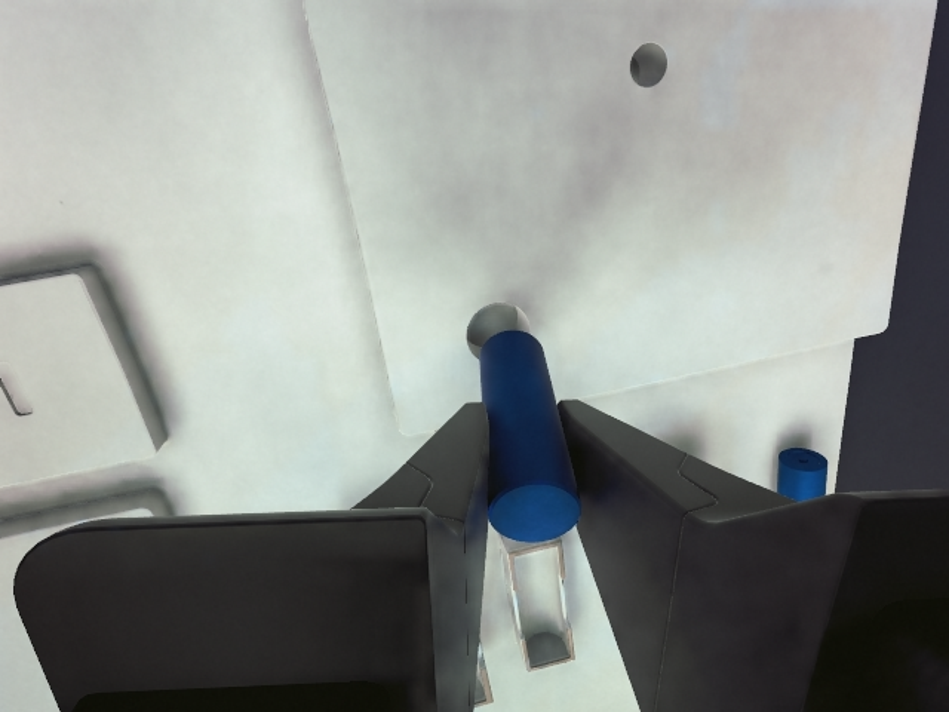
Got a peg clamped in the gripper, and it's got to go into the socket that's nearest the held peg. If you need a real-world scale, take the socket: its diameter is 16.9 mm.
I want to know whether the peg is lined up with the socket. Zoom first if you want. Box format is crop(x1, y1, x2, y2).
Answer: crop(330, 250, 630, 550)
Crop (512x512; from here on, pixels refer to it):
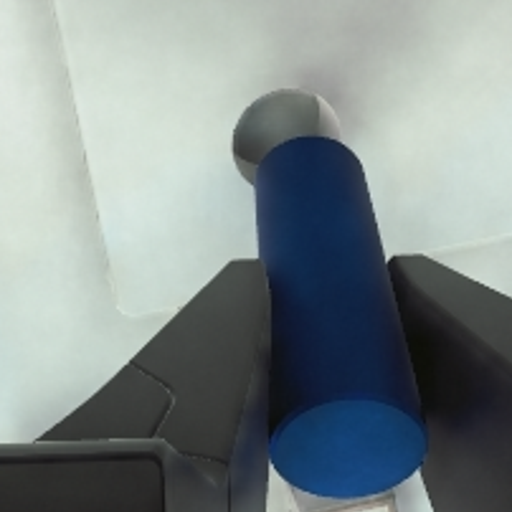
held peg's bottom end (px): [309, 180]
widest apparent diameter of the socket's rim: 111 px
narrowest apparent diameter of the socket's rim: 101 px
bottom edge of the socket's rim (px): [286, 194]
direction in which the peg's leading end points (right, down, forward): [-0.02, -0.54, 0.84]
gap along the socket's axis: 13 mm
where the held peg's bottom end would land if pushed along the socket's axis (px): [290, 152]
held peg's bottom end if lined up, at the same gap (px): [305, 169]

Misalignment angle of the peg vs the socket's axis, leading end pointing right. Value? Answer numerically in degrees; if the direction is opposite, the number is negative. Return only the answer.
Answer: 8

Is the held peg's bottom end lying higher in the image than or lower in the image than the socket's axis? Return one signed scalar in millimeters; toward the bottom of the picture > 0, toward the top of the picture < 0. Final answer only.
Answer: 2

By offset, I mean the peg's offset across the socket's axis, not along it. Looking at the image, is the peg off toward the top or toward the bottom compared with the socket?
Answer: It's off toward the bottom of the image.

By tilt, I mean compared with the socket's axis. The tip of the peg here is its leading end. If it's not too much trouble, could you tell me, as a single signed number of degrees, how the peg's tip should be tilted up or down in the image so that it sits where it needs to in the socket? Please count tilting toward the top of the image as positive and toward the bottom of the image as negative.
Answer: -12°

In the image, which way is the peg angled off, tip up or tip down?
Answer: Tip up

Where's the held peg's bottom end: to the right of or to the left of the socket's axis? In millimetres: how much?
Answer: right, 1 mm
